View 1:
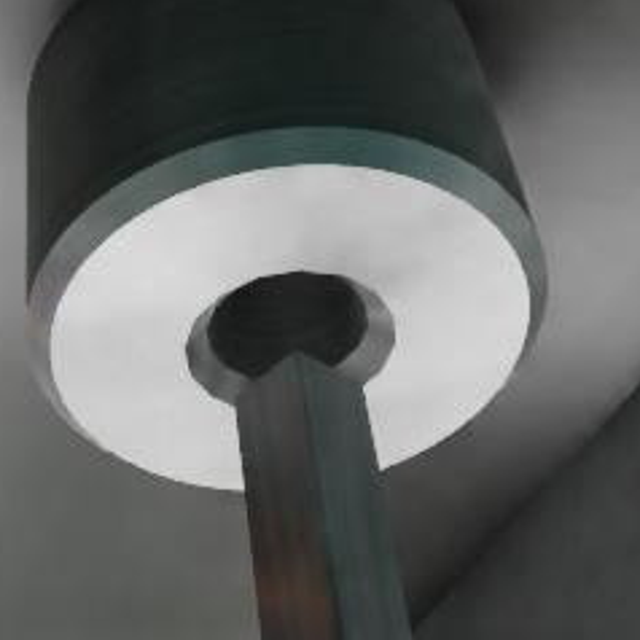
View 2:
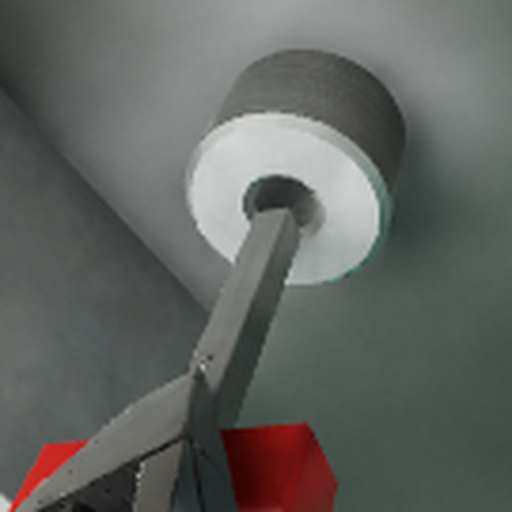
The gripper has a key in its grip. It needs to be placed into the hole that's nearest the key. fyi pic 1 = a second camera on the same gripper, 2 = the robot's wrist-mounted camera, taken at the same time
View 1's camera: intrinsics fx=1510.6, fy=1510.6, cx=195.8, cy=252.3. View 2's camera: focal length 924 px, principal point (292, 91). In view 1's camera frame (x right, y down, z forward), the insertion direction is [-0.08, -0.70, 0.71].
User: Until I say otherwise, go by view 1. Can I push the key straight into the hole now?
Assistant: Yes. It's lined up and straight, so slide it straight in.
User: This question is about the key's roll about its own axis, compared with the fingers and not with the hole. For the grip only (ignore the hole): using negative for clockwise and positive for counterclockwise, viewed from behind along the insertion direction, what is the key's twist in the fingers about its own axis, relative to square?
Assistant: -7.1°
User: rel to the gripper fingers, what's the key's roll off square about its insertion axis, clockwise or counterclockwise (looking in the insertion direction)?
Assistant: clockwise
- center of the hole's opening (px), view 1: (290, 345)
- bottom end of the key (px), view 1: (297, 389)
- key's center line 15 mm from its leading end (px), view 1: (321, 545)
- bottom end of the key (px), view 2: (279, 224)
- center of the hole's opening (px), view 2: (283, 209)
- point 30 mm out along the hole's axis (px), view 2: (246, 308)
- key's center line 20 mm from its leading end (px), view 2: (253, 289)
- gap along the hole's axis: 5.0 mm
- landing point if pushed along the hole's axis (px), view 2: (284, 209)
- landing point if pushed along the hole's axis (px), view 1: (290, 343)
